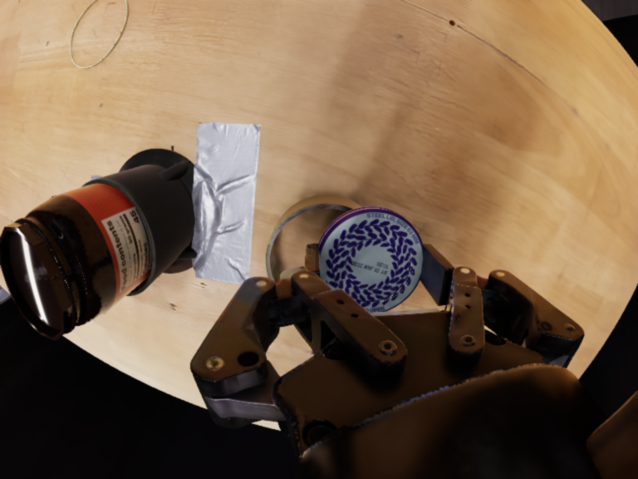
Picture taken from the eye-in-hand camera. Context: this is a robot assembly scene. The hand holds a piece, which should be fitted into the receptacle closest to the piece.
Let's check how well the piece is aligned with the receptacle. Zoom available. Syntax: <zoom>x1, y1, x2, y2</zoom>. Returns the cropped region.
<zoom>150, 80, 510, 440</zoom>
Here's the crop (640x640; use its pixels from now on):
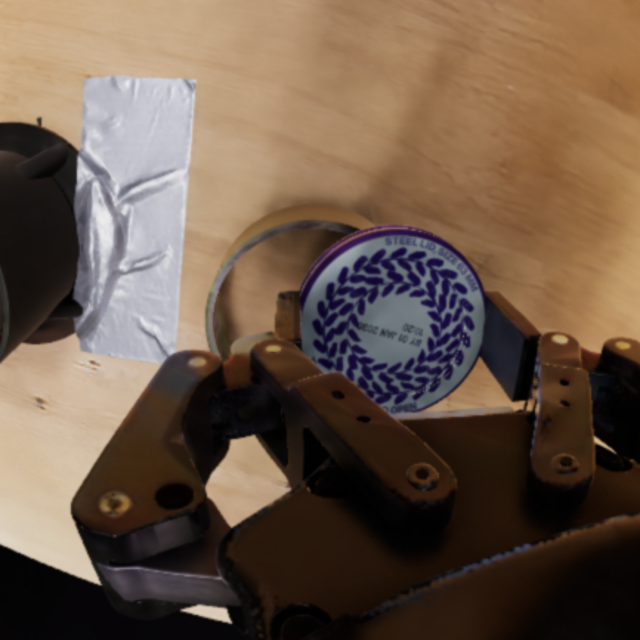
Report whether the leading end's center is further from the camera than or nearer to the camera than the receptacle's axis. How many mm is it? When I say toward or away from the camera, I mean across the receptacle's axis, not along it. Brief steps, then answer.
Leading end at (390, 321), receptacle at (312, 328)
Gap along the axis ≈ 18.3 mm
Pushed straight in, it lands at (383, 302)
Its miss has a component of 13.6 px nearer to the camera
Scale that way ≈ 2.45 px/mm
Offset = 13.6 / 2.45 = 5.6 mm
So: 5.6 mm nearer
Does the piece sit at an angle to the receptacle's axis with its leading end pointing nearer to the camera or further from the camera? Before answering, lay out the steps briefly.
Leading end at (390, 321)
10 mm back along its center line: (396, 331)
If it were straight, that would be at (394, 333)
The difference has a component of 2.2 px nearer to the camera
At about 2.8 px/mm, that's 2.2 / 2.8 = 0.8 mm
Its rear end leans asin(0.8 / 10) = 5° that way, so its leading end points further from the camera
So: Further
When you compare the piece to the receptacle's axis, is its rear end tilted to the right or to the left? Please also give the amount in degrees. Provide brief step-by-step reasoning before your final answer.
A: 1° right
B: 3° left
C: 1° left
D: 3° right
Leading end at (390, 321)
10 mm back along its center line: (396, 331)
If it were straight, that would be at (394, 333)
The difference has a component of 1.7 px to the right
At about 3.09 px/mm, that's 1.7 / 3.09 = 0.6 mm
Its rear end leans asin(0.6 / 10) = 3° that way, so its leading end points to the left
So: D
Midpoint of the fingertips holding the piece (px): (387, 308)
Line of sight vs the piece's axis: 22°
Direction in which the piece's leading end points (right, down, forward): [-0.02, -0.24, 0.97]
